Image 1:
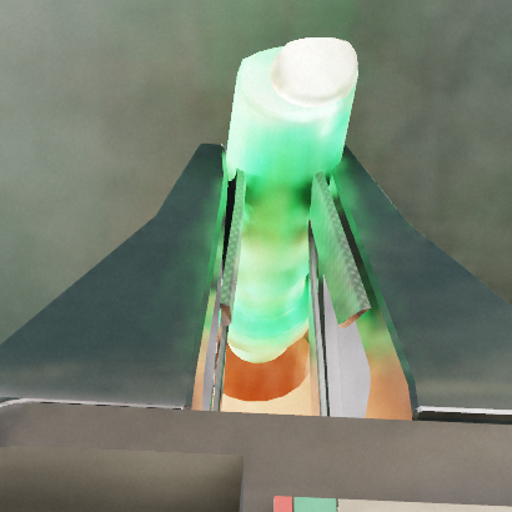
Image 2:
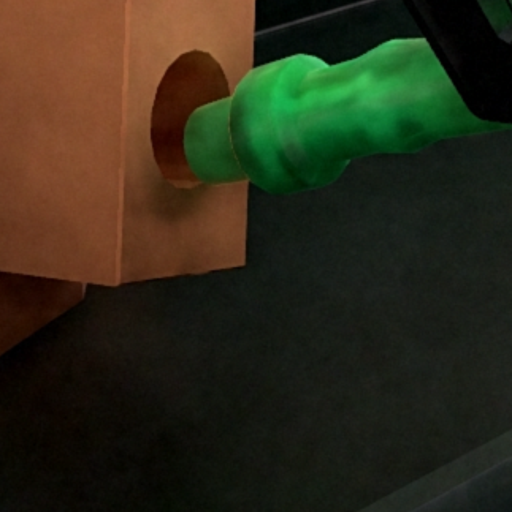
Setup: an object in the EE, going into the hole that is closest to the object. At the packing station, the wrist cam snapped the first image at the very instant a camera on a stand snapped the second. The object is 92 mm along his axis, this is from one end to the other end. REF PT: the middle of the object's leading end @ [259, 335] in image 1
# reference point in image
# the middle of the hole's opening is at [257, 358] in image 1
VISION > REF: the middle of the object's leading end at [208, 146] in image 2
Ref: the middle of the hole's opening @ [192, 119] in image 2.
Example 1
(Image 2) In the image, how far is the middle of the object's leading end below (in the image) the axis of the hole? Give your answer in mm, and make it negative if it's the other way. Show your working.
Leading end at [208, 146], hole at [192, 119]
Gap along the axis ≈ 1.5 mm
Pushed straight in, it lands at [200, 145]
Its miss has a component of 26.2 px down in the image
Scale that way ≈ 6.83 px/mm
Offset = 26.2 / 6.83 = 3.8 mm
=> 3.8

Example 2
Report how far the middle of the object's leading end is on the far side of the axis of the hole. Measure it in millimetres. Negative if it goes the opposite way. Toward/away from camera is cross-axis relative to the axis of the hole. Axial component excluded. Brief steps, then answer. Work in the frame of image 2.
Image 2: leading end at [208, 146], hole at [192, 119]
Image 1: leading end at [259, 335], hole at [257, 358]
Let g be the gap along the axis, d the offset away from image 2's camera, and s the offset downward in image 2
s ≈ 3.8 mm
In image 2 it looks 2.5 mm out along the axis: 0.8 g + 0.6 d - 0.01 s = 2.5
In image 1 it looks -0.1 mm across the axis (right is positive): -0.88 d + 0.48 s = -0.1
Solving: g = 1.5 mm, d = 2.2 mm
=> 2.2

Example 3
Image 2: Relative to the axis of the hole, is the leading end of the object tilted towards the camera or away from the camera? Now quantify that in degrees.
9 degrees away

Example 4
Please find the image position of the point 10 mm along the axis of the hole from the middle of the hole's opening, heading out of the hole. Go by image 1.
[261, 325]

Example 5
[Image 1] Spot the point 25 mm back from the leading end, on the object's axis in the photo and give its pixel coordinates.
[267, 280]

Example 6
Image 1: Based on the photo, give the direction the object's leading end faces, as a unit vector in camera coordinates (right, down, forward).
[-0.06, 0.49, 0.87]

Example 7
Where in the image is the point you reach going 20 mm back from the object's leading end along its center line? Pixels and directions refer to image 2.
[312, 117]

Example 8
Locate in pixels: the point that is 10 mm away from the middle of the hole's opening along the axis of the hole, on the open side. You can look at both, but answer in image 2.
[249, 121]

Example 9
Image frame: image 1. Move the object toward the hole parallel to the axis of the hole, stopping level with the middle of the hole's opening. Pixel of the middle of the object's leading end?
[259, 340]
